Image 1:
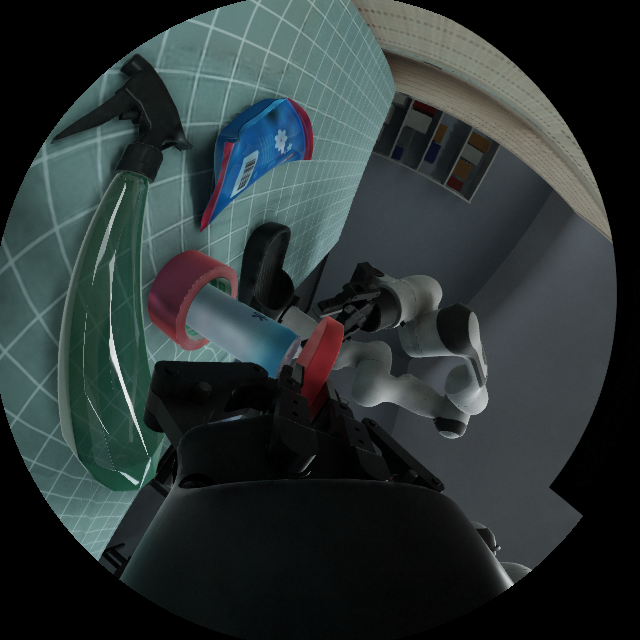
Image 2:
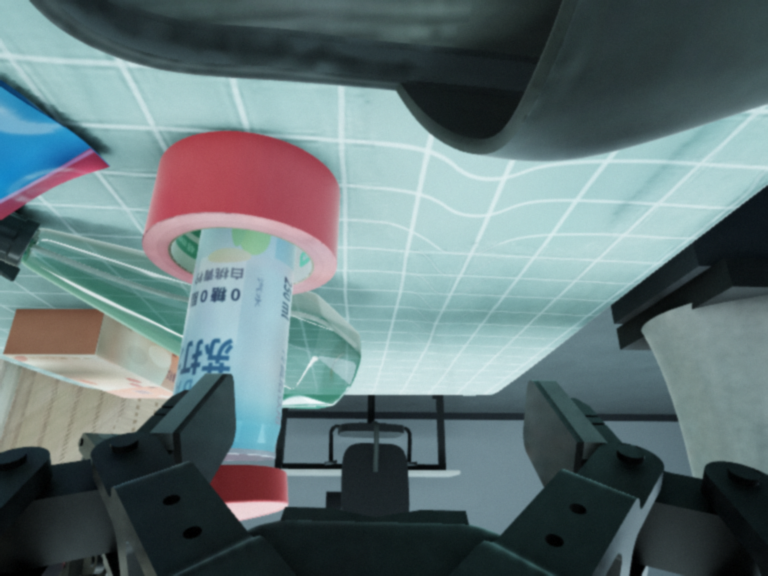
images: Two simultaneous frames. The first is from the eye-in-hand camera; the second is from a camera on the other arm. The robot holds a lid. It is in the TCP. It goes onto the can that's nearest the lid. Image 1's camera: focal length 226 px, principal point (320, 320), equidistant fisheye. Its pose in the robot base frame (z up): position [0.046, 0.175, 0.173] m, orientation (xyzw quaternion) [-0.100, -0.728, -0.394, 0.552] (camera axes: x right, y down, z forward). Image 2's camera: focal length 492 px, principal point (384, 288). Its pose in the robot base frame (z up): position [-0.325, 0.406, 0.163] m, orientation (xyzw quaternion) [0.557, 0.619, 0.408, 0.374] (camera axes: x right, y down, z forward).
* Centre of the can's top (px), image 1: (289, 359)
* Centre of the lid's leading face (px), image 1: (299, 364)
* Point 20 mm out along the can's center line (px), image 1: (307, 369)
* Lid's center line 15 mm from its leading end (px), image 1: (314, 372)
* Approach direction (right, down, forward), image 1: [-0.88, -0.46, 0.08]
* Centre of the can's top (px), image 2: (221, 457)
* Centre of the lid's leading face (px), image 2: (183, 486)
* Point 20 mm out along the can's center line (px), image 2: (215, 504)
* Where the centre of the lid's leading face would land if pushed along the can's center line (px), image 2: (188, 458)
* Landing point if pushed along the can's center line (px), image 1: (286, 357)

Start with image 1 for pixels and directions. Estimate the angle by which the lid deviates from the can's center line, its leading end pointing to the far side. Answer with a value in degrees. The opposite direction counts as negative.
-10.3

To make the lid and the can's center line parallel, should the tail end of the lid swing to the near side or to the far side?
Near side

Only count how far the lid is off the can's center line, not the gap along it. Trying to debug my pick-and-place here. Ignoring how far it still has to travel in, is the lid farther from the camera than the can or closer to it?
Closer

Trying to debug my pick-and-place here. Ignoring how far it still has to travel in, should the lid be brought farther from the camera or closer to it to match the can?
Farther
